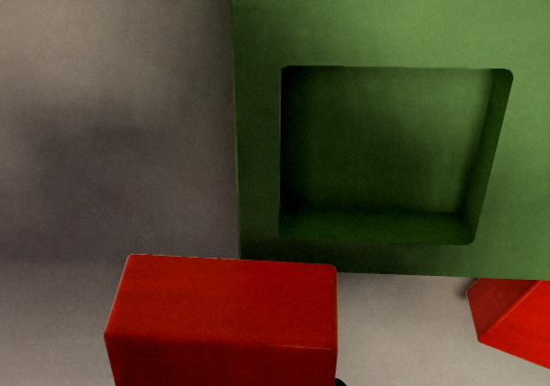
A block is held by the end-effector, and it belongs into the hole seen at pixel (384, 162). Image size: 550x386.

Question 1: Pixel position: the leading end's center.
(234, 324)
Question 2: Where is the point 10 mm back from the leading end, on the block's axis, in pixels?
(227, 376)
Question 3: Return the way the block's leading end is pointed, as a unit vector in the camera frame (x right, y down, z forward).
[0.10, -0.65, 0.76]
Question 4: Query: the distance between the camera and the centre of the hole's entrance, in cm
11.3 cm
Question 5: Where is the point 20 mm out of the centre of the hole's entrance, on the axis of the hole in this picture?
(396, 245)
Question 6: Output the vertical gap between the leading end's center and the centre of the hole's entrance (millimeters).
17.0
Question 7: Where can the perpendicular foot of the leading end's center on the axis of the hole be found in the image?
(394, 230)
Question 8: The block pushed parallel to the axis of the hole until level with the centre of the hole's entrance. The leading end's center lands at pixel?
(242, 253)
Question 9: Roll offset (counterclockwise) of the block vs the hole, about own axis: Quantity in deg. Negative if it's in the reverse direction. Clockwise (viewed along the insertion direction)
0
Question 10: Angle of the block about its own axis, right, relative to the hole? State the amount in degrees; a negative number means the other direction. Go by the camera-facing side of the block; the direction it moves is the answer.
0
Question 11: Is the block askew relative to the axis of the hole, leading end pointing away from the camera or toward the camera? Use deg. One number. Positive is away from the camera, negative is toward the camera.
-3
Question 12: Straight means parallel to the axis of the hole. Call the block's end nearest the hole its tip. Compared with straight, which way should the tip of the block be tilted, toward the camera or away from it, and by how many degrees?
Away from the camera, 3°
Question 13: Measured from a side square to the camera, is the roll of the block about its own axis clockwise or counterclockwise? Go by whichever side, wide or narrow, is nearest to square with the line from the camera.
Counterclockwise
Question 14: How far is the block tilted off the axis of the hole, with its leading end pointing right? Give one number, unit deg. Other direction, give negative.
1
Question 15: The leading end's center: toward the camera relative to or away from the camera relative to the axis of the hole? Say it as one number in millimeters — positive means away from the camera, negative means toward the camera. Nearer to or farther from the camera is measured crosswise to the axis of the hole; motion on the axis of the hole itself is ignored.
20.3
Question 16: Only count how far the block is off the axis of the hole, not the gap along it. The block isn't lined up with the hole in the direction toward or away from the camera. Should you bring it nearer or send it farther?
Nearer
